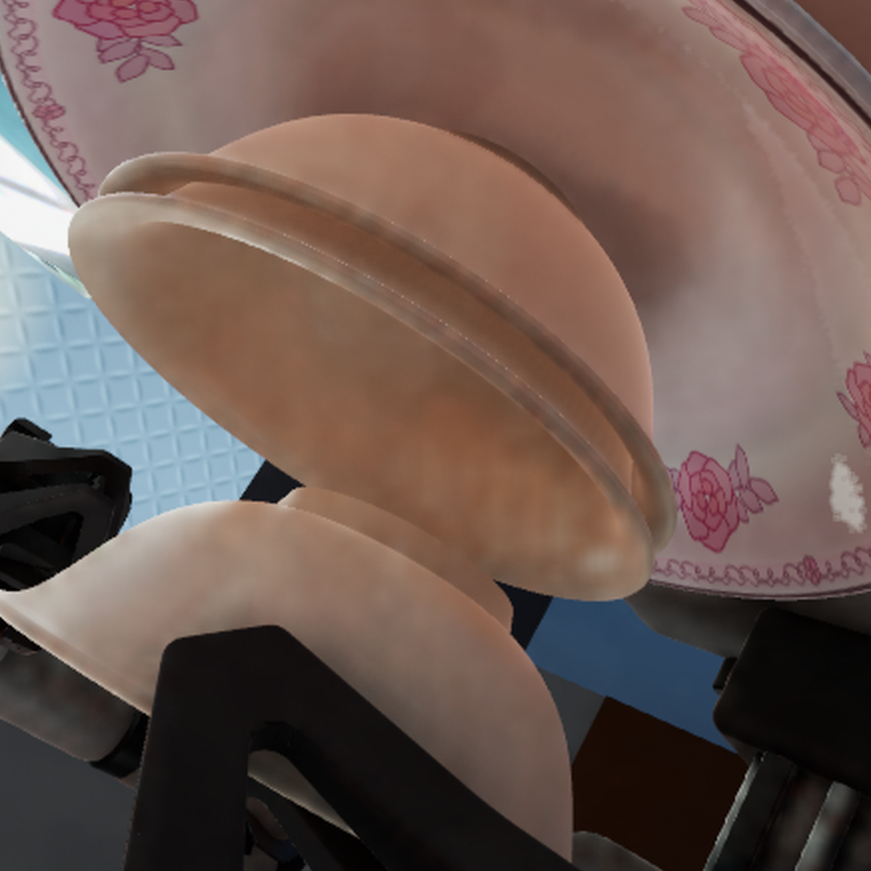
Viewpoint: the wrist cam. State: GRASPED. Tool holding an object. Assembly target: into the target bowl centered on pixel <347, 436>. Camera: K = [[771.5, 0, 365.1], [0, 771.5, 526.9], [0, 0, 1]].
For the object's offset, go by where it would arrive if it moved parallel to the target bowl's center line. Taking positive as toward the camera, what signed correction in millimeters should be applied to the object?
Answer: +9 mm
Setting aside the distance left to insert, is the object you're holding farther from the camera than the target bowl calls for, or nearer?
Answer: Farther
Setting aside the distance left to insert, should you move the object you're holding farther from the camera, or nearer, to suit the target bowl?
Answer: Nearer
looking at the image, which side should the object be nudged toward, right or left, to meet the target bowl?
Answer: left
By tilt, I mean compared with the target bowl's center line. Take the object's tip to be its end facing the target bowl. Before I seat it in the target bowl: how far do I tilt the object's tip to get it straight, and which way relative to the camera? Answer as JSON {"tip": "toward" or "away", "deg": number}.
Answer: {"tip": "toward", "deg": 4}
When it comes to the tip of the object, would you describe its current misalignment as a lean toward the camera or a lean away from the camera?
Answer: Away
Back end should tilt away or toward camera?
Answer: away
